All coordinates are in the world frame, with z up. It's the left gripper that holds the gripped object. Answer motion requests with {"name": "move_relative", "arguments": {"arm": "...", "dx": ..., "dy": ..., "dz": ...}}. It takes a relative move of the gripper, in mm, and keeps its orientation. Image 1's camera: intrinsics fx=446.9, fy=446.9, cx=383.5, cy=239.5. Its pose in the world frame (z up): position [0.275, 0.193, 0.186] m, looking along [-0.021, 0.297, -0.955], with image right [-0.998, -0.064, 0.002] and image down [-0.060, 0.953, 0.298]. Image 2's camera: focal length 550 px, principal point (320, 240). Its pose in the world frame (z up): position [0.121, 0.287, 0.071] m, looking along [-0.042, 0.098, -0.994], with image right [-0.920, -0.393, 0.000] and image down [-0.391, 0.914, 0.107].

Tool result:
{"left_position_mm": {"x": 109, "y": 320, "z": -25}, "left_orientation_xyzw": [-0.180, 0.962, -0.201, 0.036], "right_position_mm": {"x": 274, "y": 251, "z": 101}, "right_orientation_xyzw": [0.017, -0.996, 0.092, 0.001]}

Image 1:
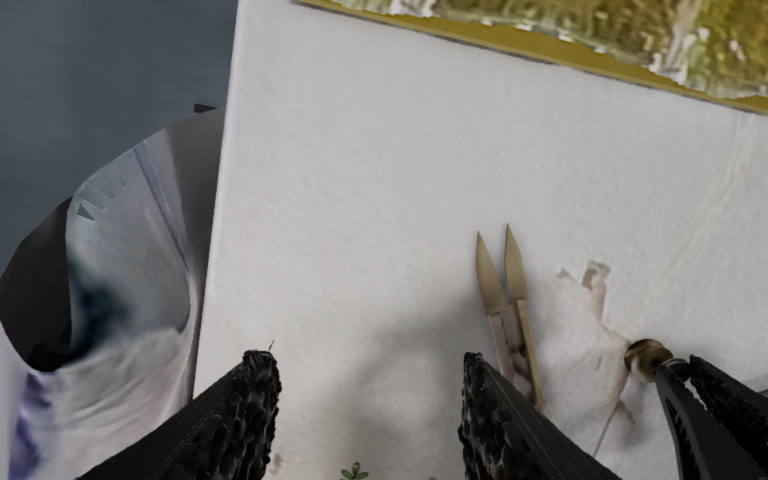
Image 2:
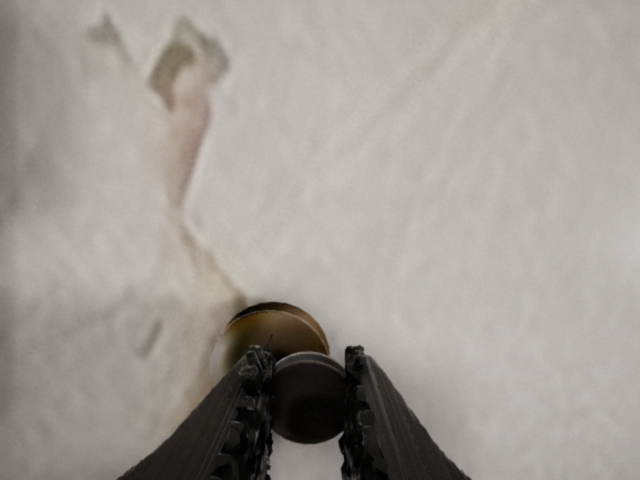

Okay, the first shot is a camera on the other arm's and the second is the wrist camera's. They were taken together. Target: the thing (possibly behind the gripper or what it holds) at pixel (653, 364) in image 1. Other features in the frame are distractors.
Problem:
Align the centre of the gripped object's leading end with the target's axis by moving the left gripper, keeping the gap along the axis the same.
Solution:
{"name": "move_relative", "arguments": {"arm": "left", "dx": 8, "dy": 1, "dz": 0}}
